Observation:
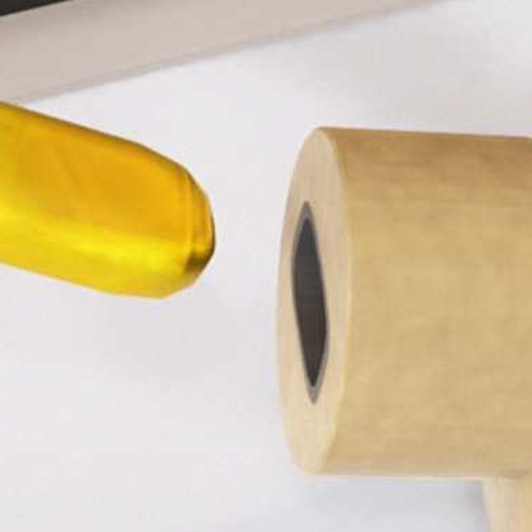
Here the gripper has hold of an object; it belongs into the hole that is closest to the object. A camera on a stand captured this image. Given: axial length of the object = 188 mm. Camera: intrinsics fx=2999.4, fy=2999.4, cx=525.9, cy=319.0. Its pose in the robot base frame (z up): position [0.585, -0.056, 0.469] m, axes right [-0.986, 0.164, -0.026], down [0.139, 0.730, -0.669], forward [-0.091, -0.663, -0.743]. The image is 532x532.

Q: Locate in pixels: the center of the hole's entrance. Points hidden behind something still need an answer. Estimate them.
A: (309, 301)
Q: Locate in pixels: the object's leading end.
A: (210, 242)
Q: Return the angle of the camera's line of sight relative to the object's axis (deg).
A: 73
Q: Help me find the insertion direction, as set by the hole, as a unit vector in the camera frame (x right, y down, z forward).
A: [0.96, 0.03, 0.27]
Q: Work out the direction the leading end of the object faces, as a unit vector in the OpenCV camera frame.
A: [0.88, 0.25, 0.40]
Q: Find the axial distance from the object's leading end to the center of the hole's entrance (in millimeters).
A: 18.0
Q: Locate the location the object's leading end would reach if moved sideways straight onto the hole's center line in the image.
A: (203, 297)
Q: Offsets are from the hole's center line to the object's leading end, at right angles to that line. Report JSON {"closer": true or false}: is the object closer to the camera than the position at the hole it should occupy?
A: {"closer": true}
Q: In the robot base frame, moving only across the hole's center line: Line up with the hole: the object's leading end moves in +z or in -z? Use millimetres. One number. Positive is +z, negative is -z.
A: -9.5
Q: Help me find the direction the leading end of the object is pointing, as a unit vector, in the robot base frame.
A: [-0.87, 0.06, -0.49]
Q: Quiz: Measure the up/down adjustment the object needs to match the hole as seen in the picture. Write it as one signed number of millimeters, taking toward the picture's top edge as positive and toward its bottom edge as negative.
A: -9.2 mm
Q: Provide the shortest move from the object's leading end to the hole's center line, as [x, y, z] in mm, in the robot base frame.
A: [2.5, 3.2, -9.5]
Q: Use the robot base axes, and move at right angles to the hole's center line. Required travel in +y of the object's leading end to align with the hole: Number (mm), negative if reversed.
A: 3.2
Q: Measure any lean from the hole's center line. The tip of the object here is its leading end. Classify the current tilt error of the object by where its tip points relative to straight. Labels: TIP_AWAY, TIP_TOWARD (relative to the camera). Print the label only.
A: TIP_AWAY
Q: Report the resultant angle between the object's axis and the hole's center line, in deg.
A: 15
